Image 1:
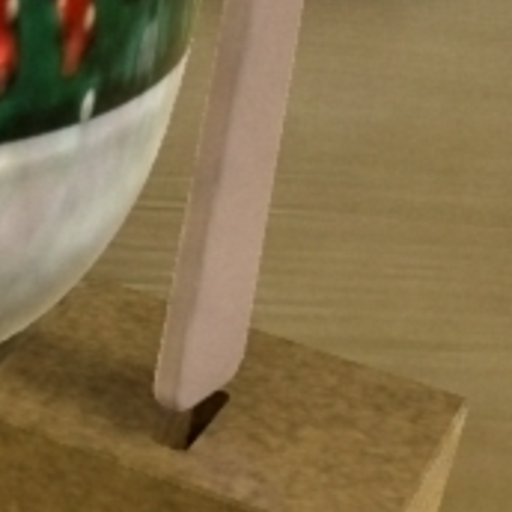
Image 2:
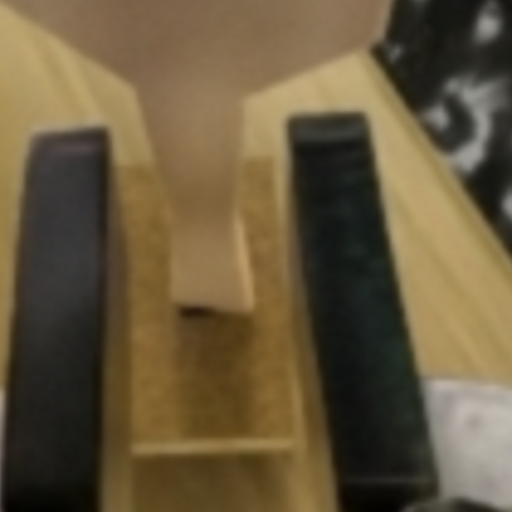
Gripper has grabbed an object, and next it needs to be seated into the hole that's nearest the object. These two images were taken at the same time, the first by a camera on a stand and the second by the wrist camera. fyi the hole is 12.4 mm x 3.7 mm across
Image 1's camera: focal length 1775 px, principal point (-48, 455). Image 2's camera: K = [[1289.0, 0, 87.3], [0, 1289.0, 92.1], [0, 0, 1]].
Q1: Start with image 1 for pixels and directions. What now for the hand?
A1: Twist the object 12° counterclockwise, as seen from its top. Then guide it straight in.

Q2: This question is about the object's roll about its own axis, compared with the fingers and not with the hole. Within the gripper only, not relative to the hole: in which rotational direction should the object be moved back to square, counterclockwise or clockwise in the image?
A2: Counterclockwise

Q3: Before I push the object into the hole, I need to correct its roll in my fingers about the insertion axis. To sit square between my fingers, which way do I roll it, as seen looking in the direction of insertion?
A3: Counterclockwise
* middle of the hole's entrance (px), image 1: (192, 417)
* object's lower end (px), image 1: (195, 393)
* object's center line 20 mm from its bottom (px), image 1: (228, 204)
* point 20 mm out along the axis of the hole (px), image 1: (227, 230)
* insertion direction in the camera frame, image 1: [-0.08, 0.82, 0.57]
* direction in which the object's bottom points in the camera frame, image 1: [-0.07, 0.81, 0.58]
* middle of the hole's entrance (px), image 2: (213, 301)
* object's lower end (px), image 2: (213, 299)
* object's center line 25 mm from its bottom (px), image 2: (210, 270)
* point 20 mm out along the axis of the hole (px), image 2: (208, 278)
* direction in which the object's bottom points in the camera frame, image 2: [0.11, 0.30, 0.95]
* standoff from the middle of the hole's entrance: 2.7 mm
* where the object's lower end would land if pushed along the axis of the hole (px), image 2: (214, 302)
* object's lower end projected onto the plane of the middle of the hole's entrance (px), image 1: (190, 417)
